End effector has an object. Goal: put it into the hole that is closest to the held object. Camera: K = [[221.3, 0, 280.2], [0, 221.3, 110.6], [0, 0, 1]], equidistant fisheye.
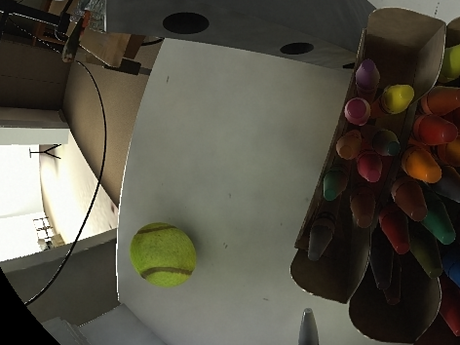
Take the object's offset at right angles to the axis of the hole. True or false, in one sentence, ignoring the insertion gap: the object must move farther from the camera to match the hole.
True, it must move farther from the camera.
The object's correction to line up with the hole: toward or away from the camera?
Away
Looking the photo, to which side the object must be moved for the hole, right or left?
Right
